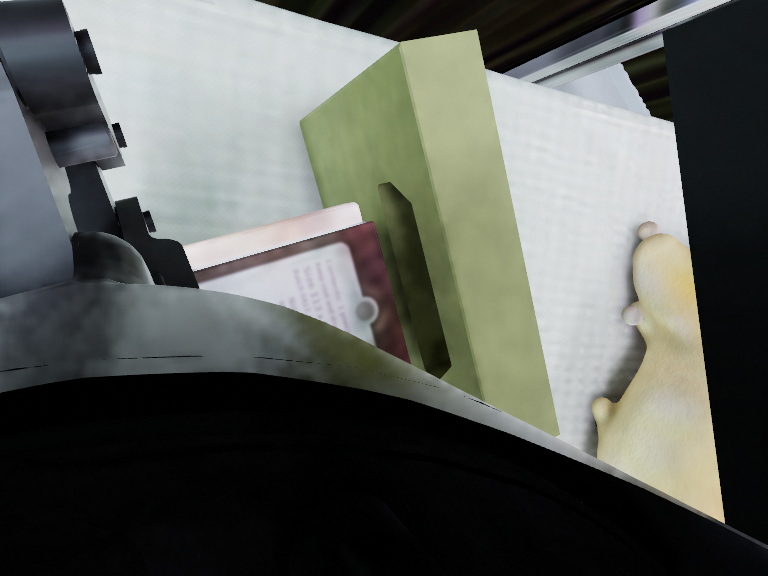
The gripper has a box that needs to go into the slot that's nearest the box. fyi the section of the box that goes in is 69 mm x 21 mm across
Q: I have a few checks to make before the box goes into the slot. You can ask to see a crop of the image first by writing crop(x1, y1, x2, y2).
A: crop(210, 80, 570, 440)
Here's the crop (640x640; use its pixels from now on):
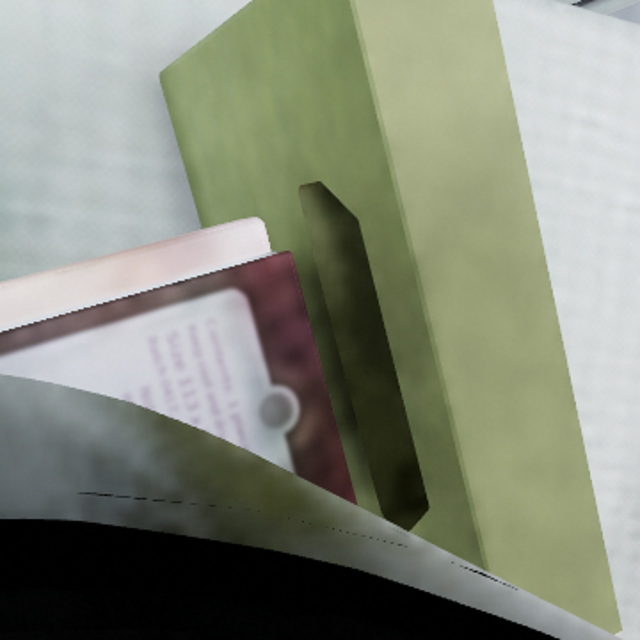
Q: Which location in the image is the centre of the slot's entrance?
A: [366, 363]
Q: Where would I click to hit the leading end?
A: [306, 384]
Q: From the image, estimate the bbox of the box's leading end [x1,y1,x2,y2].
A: [247, 215, 360, 536]
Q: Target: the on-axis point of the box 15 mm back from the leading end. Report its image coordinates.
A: [238, 408]
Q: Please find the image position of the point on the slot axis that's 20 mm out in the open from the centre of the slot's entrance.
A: [272, 398]
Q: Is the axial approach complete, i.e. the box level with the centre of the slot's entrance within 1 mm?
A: No
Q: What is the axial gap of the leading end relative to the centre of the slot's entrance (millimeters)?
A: 7.7
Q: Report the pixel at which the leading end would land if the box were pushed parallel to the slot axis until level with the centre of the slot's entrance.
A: [340, 371]
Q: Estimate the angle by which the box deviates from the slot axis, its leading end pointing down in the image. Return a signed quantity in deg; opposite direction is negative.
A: 0.3
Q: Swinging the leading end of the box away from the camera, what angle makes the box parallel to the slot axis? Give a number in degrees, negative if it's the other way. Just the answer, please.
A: -0.6
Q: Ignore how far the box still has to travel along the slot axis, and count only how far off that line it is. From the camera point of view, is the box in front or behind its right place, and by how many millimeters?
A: Behind, 13.2 mm
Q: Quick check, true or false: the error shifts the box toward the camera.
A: False
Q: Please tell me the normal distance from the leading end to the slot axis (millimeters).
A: 13.2
